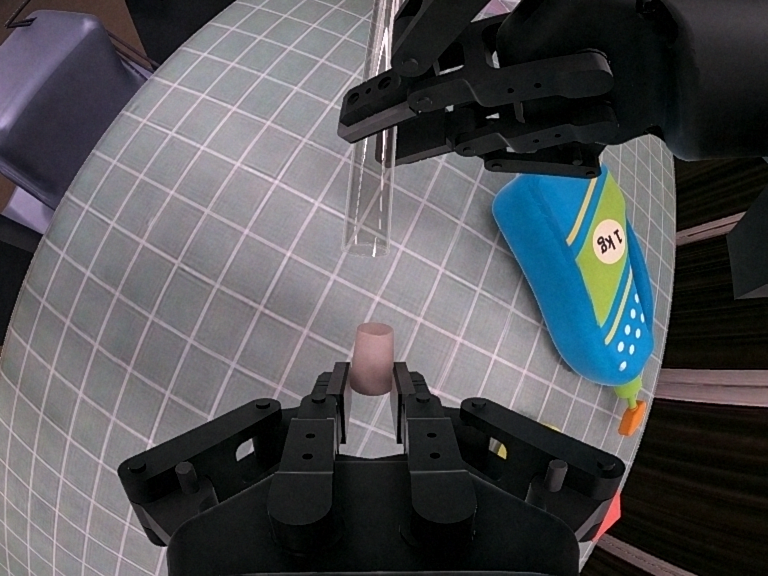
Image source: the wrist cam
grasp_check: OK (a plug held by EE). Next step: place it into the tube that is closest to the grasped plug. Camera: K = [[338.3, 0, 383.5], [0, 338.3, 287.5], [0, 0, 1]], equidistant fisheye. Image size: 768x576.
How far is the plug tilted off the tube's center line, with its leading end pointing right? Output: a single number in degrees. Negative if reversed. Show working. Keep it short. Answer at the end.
Leading end at [375, 328]
20 mm back along its center line: [372, 370]
If it were straight, that would be at [372, 375]
The difference has a component of 0.0 px left
At about 2.35 px/mm, that's 0.0 / 2.35 = 0.0 mm
Its tail end leans asin(0.0 / 20) = 0° that way
Final answer: 0
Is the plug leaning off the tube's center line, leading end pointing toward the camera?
yes
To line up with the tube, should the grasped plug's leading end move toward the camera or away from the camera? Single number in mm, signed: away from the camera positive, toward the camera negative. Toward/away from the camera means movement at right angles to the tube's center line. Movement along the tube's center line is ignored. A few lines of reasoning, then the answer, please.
Leading end at [375, 328], tube at [365, 251]
Gap along the axis ≈ 29.2 mm
Pushed straight in, it lands at [380, 259]
Its miss has a component of 6.9 px away from the camera
Scale that way ≈ 0.61 px/mm
Offset = 6.9 / 0.61 = 11.3 mm
Final answer: -11.3
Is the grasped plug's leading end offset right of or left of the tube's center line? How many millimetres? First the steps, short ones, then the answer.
Leading end at [375, 328], tube at [365, 251]
Gap along the axis ≈ 29.2 mm
Pushed straight in, it lands at [380, 259]
Its miss has a component of 15.5 px right
Scale that way ≈ 2.43 px/mm
Offset = 15.5 / 2.43 = 6.4 mm
Final answer: right, 6.4 mm
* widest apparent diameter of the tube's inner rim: 42 px
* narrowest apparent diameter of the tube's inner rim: 11 px
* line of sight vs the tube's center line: 75°
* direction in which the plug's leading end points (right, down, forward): [0.08, -0.97, -0.24]
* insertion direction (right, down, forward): [0.06, -0.99, 0.16]
